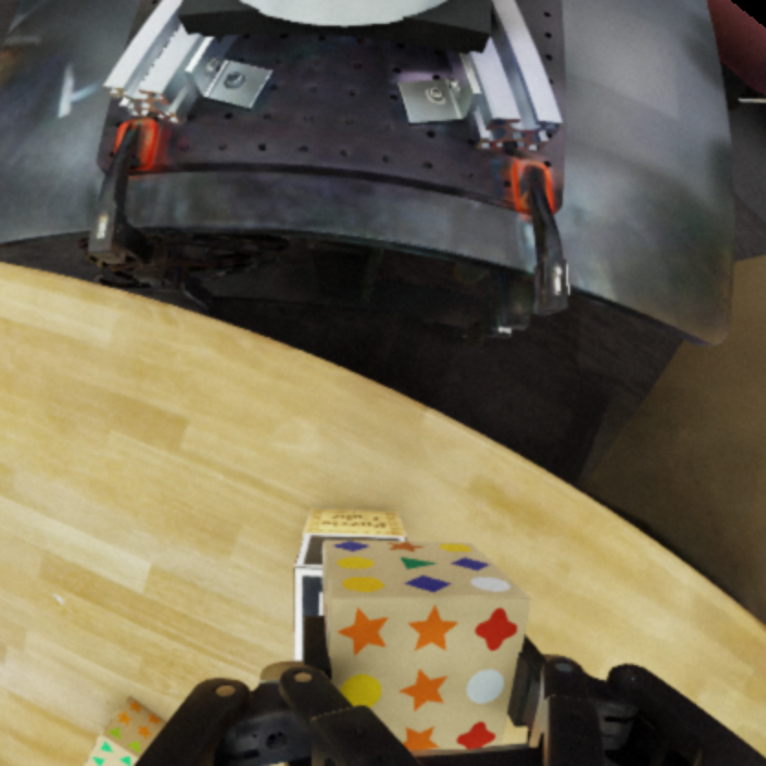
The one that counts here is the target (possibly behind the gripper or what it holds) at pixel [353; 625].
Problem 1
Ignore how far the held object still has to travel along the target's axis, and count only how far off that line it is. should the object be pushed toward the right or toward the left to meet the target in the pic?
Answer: toward the left
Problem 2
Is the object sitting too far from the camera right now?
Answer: No
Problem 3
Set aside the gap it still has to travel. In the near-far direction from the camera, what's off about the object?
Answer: It's too near the camera.
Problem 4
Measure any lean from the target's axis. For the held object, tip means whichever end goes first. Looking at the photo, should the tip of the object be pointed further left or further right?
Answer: It should be pointed further right.
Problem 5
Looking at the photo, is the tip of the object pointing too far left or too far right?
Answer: It's pointing too far left.
